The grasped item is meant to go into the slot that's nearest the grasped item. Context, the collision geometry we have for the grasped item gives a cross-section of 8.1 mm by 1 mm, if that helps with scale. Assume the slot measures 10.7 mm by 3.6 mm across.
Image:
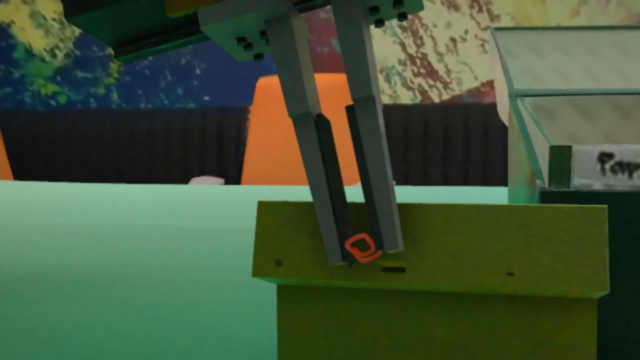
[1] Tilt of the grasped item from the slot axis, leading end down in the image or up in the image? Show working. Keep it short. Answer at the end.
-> Leading end at (373, 258)
20 mm back along its center line: (360, 243)
If it were straight, that would be at (361, 249)
The difference has a component of 6.2 px up in the image
At about 3.4 px/mm, that's 6.2 / 3.4 = 1.8 mm
Its back end leans asin(1.8 / 20) = 5° that way, so its leading end points down in the image
=> down
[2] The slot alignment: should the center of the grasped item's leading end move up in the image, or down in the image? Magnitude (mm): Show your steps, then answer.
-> Leading end at (373, 258), slot at (389, 266)
Gap along the axis ≈ 5.9 mm
Pushed straight in, it lands at (376, 260)
Its miss has a component of 7.0 px up in the image
Scale that way ≈ 3.07 px/mm
Offset = 7.0 / 3.07 = 2.3 mm
=> down, 2.3 mm
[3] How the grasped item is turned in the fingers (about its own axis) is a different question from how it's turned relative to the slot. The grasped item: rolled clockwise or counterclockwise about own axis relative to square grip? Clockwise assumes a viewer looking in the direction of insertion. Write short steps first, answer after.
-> Across its leading end, its midline runs from (364, 262) to (381, 253)
Square in the fingers, that would run from (364, 259) to (382, 256)
So it's rolled about 15° counterclockwise
=> counterclockwise
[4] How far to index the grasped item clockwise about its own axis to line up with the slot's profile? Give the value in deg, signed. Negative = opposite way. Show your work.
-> Across its leading end, its midline runs from (364, 262) to (381, 253)
Matched to the slot, that would run from (364, 257) to (382, 258)
So it's rolled about 29° counterclockwise
=> 29
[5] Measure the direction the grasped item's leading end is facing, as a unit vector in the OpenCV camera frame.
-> [0.25, 0.31, 0.92]
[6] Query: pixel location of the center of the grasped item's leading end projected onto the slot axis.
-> (387, 264)
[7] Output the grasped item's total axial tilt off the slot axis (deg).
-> 5 degrees
